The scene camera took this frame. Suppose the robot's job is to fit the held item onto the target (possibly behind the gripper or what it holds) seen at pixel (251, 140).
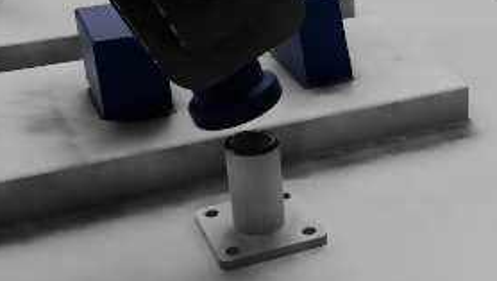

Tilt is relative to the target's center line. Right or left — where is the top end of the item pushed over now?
It is pushed over to the left.
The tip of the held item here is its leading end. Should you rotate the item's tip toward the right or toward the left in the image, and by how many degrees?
Toward the left, 16°
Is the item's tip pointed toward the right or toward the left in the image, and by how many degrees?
Toward the right, 16°
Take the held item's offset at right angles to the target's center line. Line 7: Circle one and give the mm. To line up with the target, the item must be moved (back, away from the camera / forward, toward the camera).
Forward, toward the camera, 2.7 mm
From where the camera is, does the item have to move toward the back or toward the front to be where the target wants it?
front
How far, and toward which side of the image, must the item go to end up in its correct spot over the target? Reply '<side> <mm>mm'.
right 1.3mm
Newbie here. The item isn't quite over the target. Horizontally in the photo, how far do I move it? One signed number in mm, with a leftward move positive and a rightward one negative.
-1.3 mm
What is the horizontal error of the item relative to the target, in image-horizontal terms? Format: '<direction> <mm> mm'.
left 1.3 mm
